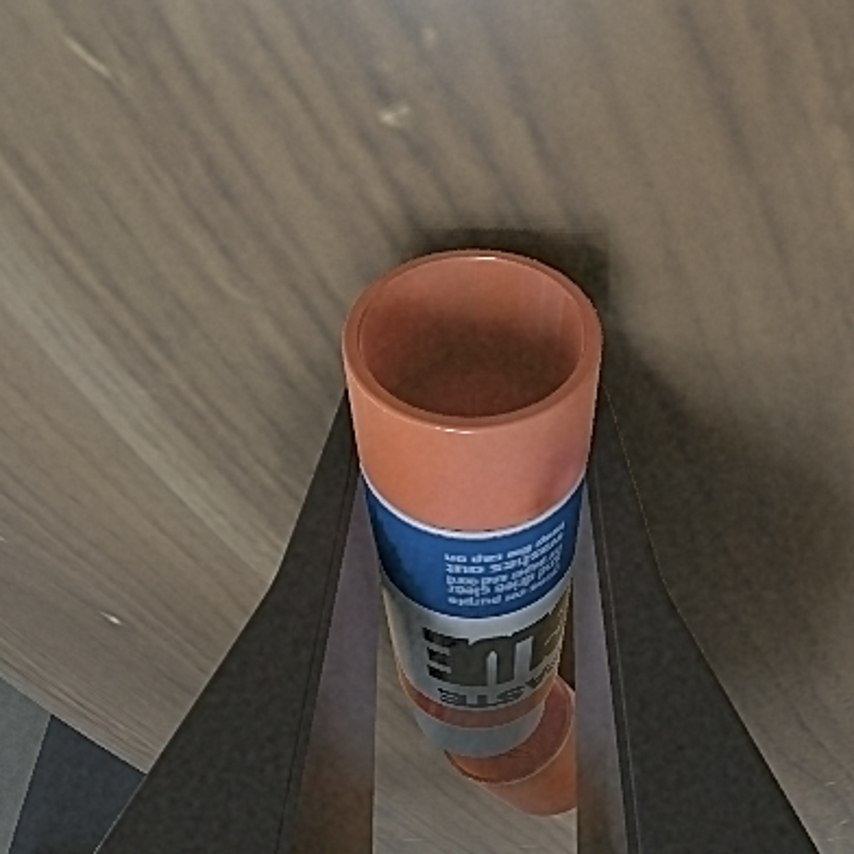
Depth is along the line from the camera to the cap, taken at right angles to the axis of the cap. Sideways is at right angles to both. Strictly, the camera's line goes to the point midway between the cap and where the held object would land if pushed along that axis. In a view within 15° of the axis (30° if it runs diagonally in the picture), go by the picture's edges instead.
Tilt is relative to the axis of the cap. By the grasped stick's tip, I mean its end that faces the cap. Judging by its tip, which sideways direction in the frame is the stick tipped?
Left
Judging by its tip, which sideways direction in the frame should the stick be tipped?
Right
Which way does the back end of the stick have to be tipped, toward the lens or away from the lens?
Away from the lens
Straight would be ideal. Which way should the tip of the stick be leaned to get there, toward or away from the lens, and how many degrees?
Toward the lens, 19°
